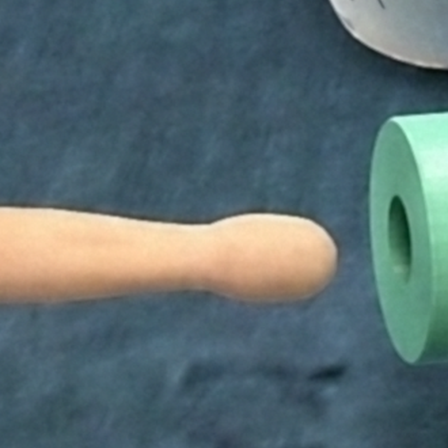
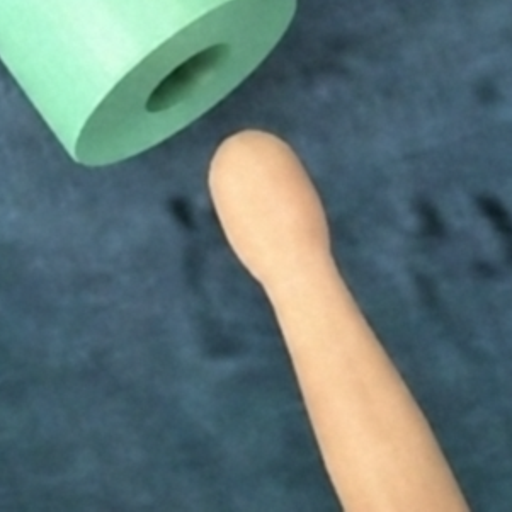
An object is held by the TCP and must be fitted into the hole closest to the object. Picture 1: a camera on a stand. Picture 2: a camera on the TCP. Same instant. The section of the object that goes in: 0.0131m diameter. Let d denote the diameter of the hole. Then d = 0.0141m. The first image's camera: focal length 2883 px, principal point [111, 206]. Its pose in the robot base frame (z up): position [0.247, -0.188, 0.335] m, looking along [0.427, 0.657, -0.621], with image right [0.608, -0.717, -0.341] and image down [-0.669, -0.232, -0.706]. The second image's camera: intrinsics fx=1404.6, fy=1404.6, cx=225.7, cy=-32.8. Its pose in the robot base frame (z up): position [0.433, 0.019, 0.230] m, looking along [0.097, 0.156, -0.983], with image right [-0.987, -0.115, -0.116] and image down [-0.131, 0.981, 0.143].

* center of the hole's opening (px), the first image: [399, 241]
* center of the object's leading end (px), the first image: [335, 259]
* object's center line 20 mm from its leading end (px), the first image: [203, 257]
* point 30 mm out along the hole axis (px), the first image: [203, 258]
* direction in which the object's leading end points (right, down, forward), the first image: [0.99, 0.01, -0.12]
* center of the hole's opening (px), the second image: [188, 78]
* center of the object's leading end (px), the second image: [235, 135]
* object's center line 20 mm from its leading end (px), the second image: [299, 275]
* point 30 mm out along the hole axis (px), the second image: [326, 257]
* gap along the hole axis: 9.5 mm
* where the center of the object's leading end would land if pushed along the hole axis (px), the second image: [194, 81]
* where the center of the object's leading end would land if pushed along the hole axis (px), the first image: [397, 254]
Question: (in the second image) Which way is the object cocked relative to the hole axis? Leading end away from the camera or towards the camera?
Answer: towards
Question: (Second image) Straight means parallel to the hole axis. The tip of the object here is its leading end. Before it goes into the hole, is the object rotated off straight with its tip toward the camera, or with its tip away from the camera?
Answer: It's rotated with its tip toward the camera.
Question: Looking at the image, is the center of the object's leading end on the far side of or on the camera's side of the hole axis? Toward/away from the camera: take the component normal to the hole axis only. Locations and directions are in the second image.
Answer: far side
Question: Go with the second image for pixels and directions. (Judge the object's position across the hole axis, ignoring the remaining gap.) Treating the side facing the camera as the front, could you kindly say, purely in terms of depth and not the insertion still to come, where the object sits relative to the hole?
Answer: Behind it
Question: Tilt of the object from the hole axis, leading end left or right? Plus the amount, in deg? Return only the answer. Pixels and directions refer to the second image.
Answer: 13° right
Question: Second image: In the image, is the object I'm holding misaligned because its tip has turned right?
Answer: Yes
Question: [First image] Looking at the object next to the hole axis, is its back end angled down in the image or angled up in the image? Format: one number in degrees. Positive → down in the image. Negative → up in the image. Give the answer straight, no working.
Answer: -6
